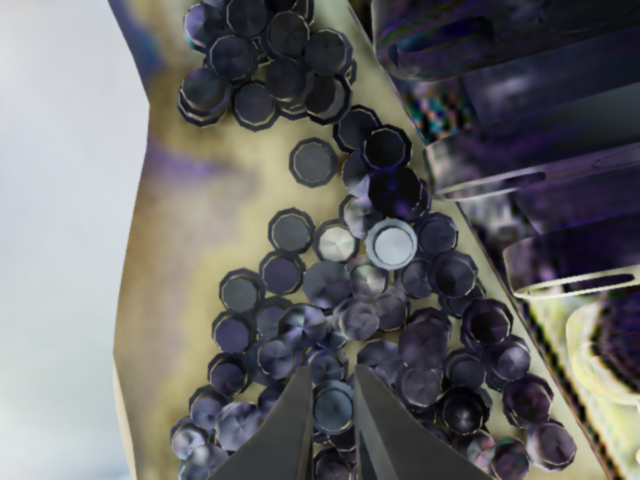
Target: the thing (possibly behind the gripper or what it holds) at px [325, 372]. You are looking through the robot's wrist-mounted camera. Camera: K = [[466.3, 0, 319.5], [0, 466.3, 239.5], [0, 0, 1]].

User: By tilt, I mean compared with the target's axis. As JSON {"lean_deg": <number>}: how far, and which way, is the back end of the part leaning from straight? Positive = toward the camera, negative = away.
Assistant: {"lean_deg": 18}

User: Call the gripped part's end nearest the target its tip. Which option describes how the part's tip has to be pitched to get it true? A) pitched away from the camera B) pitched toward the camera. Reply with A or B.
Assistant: B

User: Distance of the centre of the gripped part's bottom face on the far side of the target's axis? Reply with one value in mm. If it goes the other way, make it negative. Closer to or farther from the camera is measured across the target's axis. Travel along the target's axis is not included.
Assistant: 6

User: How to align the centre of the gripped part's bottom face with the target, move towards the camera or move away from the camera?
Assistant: towards

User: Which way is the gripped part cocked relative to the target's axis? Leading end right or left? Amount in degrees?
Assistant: 2° left

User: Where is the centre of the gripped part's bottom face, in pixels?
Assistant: x=332, y=406

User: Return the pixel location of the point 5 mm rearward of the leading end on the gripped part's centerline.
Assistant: x=333, y=410

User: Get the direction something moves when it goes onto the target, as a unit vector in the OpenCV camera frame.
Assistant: [0.01, -0.13, 0.99]

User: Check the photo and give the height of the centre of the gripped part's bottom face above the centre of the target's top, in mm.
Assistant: 8

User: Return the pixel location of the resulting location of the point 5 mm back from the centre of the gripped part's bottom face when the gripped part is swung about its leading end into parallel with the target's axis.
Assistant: x=333, y=416

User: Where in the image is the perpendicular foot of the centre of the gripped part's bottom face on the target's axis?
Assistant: x=325, y=385

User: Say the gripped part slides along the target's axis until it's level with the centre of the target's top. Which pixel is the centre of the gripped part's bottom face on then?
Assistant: x=332, y=392
